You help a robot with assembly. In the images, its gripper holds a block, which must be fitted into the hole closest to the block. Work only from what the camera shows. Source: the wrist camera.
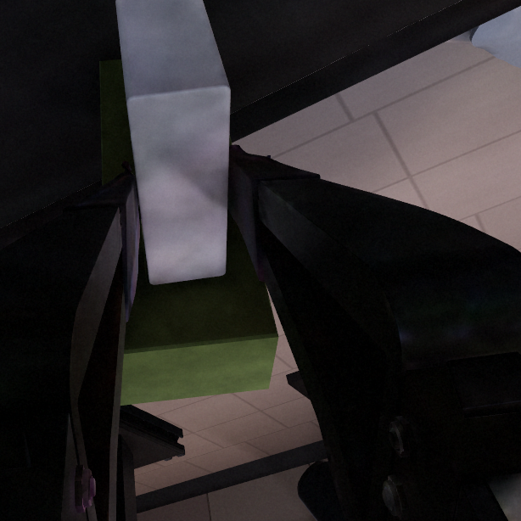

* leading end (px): (178, 223)
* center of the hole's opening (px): (177, 219)
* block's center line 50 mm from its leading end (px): (170, 98)
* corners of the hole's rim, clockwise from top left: (137, 173), (204, 166), (224, 274), (145, 282)
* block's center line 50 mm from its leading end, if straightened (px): (173, 101)
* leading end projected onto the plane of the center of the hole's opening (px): (178, 225)
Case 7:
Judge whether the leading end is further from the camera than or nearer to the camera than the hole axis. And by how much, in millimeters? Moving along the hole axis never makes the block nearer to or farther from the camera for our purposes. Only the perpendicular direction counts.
nearer, 2.1 mm
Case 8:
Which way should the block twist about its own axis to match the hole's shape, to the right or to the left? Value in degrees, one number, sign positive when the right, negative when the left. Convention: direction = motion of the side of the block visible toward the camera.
-1.5
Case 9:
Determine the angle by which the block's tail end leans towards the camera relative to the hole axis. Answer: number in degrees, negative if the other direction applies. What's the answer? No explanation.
-1.2
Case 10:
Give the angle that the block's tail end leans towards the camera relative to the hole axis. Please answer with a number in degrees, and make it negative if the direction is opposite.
-1.2
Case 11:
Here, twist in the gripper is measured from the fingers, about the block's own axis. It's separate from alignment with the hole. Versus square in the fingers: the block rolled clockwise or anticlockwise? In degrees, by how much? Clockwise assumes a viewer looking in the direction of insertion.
anticlockwise, 1.7°
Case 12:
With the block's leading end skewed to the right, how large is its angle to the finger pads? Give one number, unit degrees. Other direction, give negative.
0.8
